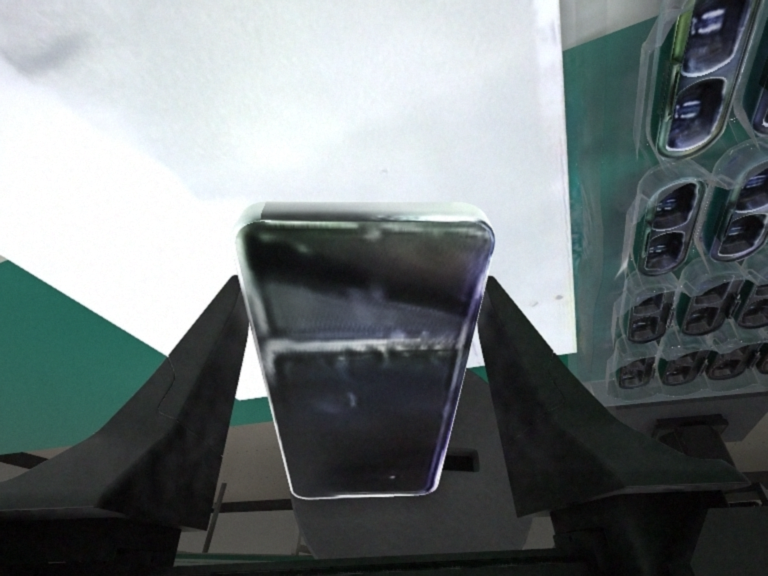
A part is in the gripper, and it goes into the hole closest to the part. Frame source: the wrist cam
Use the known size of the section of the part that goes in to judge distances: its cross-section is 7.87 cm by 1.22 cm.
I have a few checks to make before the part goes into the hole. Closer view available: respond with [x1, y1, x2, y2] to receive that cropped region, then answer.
[210, 126, 660, 576]
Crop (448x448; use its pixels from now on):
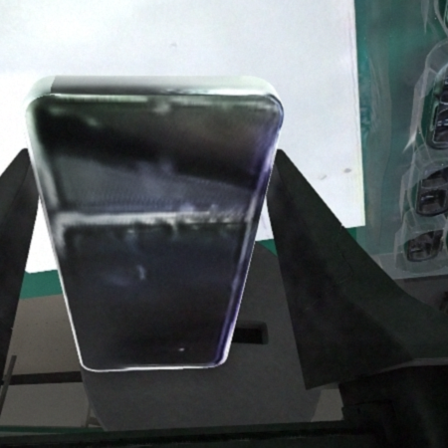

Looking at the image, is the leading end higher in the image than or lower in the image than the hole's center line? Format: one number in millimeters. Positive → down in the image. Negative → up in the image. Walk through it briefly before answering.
Leading end at (154, 359), hole at (201, 329)
Gap along the axis ≈ 4.8 mm
Pushed straight in, it lands at (154, 361)
Its miss has a component of 32.7 px down in the image
Scale that way ≈ 1.86 px/mm
Offset = 32.7 / 1.86 = 17.6 mm
Final answer: 17.6

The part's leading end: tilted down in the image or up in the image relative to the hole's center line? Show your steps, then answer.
Leading end at (154, 359)
50 mm back along its center line: (154, 309)
If it were straight, that would be at (153, 334)
The difference has a component of 26.6 px up in the image
At about 2.24 px/mm, that's 26.6 / 2.24 = 11.9 mm
Its back end leans asin(11.9 / 50) = 14° that way, so its leading end points down in the image
Final answer: down

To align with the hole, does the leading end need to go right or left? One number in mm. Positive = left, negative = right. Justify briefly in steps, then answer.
Leading end at (154, 359), hole at (201, 329)
Gap along the axis ≈ 4.8 mm
Pushed straight in, it lands at (154, 361)
Its miss has a component of 46.8 px left
Scale that way ≈ 1.72 px/mm
Offset = 46.8 / 1.72 = 27.2 mm
Final answer: -27.2

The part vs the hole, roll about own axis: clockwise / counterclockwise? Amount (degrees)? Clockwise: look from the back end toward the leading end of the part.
5° counterclockwise

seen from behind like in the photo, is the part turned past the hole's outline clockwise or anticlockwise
anticlockwise

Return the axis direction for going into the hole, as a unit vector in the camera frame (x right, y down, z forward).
[-0.03, 0.63, 0.78]

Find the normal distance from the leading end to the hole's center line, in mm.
32.4
